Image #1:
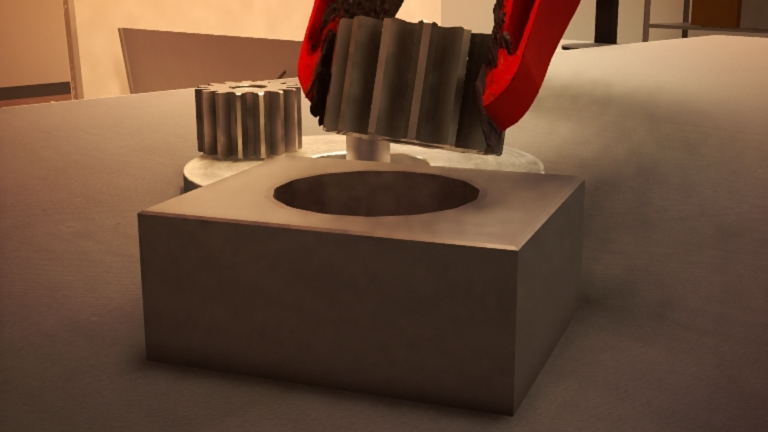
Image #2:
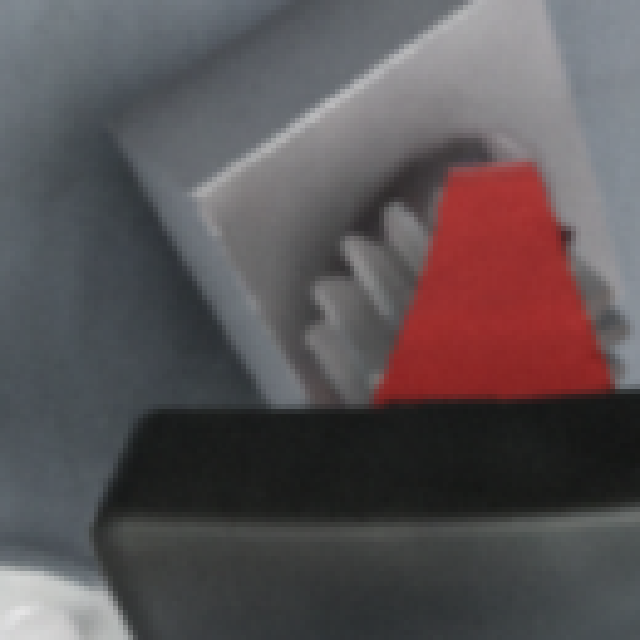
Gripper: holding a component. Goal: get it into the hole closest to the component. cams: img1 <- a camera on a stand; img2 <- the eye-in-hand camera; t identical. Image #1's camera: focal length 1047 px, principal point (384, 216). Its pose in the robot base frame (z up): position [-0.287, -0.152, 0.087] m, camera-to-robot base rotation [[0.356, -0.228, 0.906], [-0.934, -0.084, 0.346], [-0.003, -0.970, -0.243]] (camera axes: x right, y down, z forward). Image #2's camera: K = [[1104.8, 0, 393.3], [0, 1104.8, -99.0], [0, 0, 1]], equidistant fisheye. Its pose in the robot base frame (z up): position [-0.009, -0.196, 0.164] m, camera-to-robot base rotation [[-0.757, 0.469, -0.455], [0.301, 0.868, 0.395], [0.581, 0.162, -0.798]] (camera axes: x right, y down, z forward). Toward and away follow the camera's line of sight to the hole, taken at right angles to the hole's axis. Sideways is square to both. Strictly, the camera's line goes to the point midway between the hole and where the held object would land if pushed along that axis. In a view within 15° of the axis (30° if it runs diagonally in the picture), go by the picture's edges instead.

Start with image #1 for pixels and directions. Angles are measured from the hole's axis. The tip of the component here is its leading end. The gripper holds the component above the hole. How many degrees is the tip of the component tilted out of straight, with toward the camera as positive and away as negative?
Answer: +12°
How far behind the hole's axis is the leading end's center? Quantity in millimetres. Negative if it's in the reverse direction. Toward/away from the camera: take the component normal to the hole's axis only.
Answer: 7
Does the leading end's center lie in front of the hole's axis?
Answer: no
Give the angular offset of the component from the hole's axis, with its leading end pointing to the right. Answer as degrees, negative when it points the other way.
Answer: -8
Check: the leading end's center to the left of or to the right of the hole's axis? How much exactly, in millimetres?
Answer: right, 8 mm
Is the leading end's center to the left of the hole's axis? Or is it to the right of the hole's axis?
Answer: right
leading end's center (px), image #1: (411, 143)
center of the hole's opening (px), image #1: (376, 191)
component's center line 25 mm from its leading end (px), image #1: (427, 36)
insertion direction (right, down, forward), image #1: [0.00, 0.97, 0.24]
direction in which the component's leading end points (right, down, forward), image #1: [-0.14, 0.99, 0.04]
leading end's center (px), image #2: (433, 301)
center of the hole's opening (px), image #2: (449, 263)
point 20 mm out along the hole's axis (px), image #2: (527, 312)
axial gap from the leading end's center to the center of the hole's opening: 10 mm
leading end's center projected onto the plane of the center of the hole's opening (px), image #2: (397, 276)
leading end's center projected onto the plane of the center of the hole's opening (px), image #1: (411, 184)
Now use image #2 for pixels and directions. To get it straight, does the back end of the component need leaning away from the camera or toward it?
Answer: Away from the camera
